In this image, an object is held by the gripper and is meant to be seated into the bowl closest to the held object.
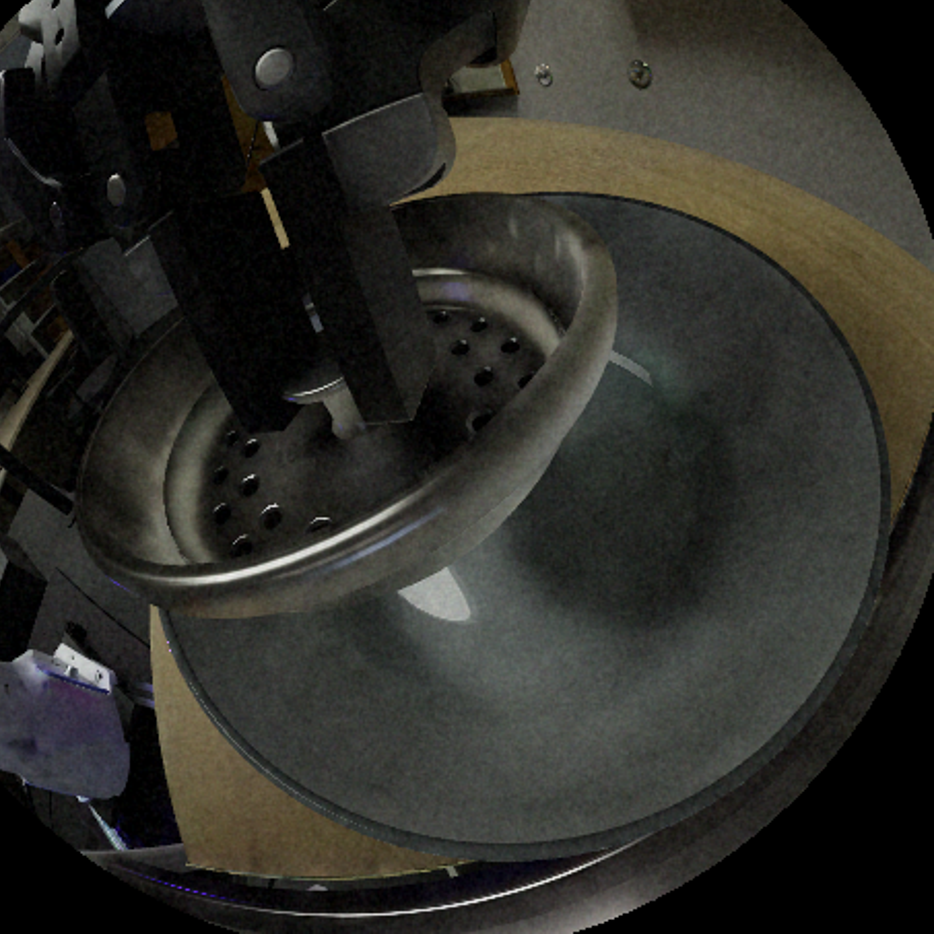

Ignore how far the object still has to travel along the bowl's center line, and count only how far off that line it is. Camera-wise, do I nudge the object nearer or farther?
farther
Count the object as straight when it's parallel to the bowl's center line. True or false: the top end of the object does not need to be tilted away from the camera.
True
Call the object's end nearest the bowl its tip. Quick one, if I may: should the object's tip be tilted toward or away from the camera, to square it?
Away
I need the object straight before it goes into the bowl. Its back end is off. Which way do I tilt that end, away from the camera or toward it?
Toward the camera.
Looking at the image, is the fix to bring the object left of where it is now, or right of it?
The fix is to bring it right.
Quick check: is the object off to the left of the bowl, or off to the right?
It's off to the left.
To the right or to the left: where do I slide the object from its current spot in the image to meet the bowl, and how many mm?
To the right, 27.0 mm
